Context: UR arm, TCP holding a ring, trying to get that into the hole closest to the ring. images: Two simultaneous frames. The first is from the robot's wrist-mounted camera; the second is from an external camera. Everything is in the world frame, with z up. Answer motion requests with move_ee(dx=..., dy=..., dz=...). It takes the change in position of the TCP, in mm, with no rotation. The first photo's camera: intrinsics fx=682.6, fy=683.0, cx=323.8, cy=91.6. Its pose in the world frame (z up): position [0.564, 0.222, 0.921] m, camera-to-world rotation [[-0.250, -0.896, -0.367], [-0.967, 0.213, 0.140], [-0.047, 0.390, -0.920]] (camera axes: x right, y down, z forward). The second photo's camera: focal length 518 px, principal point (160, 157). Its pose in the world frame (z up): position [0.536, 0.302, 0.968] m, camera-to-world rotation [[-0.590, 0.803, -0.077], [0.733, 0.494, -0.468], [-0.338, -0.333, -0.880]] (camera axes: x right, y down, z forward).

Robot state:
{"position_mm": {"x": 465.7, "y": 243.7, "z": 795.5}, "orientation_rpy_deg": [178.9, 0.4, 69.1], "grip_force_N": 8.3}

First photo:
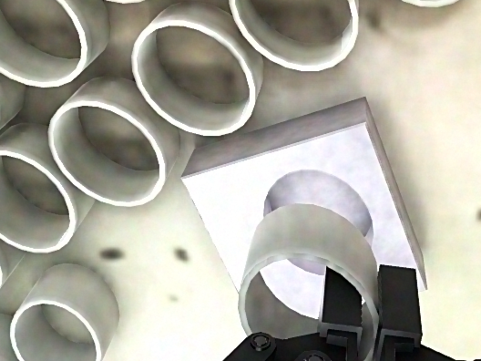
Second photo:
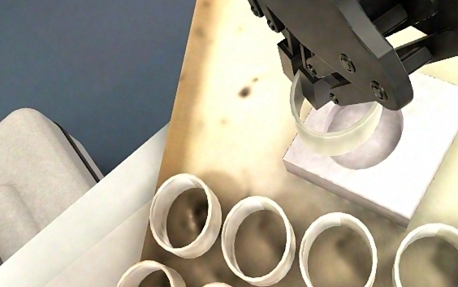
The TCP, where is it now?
{"x": 465.7, "y": 243.7, "z": 795.5}
